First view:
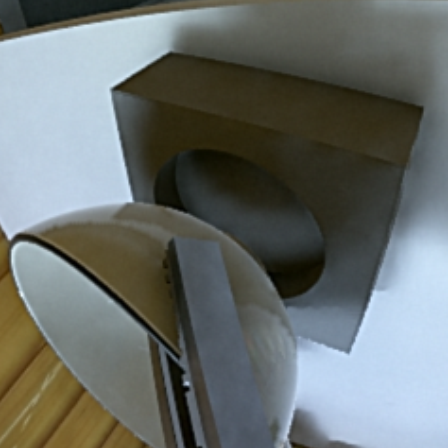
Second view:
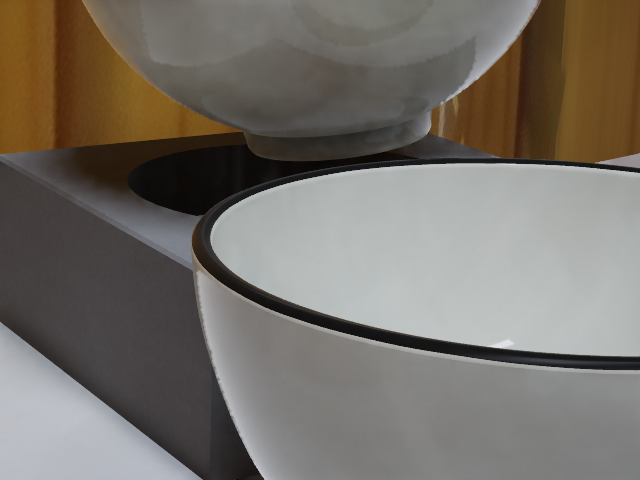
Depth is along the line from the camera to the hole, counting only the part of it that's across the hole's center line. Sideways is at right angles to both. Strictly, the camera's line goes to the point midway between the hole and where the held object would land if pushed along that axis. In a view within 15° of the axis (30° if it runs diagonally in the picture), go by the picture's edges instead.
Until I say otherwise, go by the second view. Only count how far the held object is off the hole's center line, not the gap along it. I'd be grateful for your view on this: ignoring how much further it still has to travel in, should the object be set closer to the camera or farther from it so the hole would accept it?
farther
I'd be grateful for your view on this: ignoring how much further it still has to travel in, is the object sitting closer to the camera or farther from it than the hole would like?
closer
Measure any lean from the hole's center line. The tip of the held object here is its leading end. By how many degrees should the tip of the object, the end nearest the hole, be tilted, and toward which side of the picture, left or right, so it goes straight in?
8.2° to the left
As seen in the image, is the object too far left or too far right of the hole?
Too far right
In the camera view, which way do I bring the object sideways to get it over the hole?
To the left
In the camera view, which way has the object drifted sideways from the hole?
To the right
